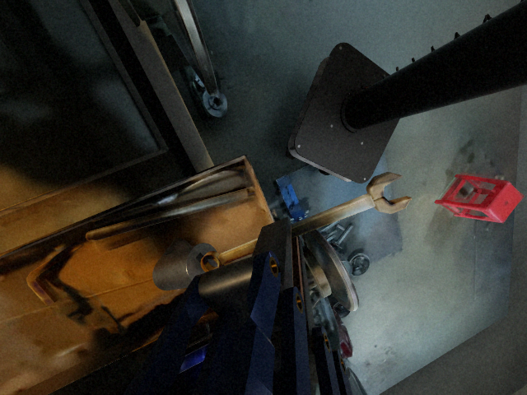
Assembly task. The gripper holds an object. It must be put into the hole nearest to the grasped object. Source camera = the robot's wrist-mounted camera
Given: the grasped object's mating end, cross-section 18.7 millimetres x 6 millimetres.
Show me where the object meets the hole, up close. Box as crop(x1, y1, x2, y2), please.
crop(140, 190, 270, 320)
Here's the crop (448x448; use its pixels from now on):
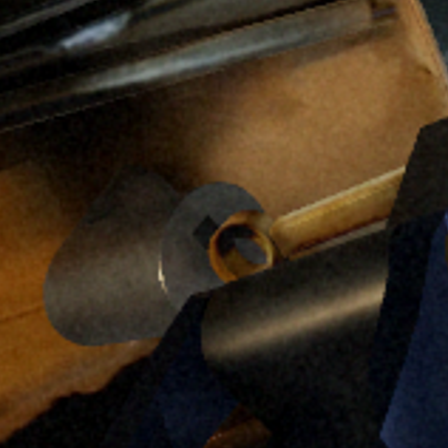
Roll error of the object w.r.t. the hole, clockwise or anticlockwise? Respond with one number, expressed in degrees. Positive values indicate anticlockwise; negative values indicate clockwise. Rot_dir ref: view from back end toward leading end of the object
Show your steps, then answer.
Across its leading end, its midline runs from (210, 245) to (232, 279)
Matched to the hole, that would run from (208, 248) to (233, 277)
So it's rolled about 9° clockwise
Answer: -9
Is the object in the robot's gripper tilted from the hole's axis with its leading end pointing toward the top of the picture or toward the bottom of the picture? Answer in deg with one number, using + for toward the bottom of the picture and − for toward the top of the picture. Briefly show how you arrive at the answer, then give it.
Leading end at (221, 262)
50 mm back along its center line: (390, 195)
If it were straight, that would be at (377, 225)
The difference has a component of 27.3 px toward the top of the picture
At about 4.84 px/mm, that's 27.3 / 4.84 = 5.6 mm
Its back end leans asin(5.6 / 50) = 6° that way, so its leading end points toward the bottom of the picture
Answer: 6
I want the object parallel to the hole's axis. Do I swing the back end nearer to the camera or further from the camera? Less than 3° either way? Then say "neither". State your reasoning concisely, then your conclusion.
Leading end at (221, 262)
50 mm back along its center line: (390, 195)
If it were straight, that would be at (377, 225)
The difference has a component of 21.6 px further from the camera
At about 2.78 px/mm, that's 21.6 / 2.78 = 7.8 mm
Its back end leans asin(7.8 / 50) = 9° that way, so its leading end points nearer to the camera
Answer: nearer
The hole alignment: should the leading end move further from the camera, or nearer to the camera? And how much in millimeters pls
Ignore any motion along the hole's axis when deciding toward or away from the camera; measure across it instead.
5.9 mm further
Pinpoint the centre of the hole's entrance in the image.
(222, 250)
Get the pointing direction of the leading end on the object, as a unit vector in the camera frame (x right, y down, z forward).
[-0.86, 0.43, 0.28]
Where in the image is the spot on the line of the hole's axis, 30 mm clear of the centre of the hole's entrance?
(303, 229)
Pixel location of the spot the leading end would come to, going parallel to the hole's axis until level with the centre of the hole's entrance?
(204, 266)
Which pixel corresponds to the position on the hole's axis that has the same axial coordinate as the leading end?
(238, 246)
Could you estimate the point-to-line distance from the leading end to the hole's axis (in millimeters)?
6.6
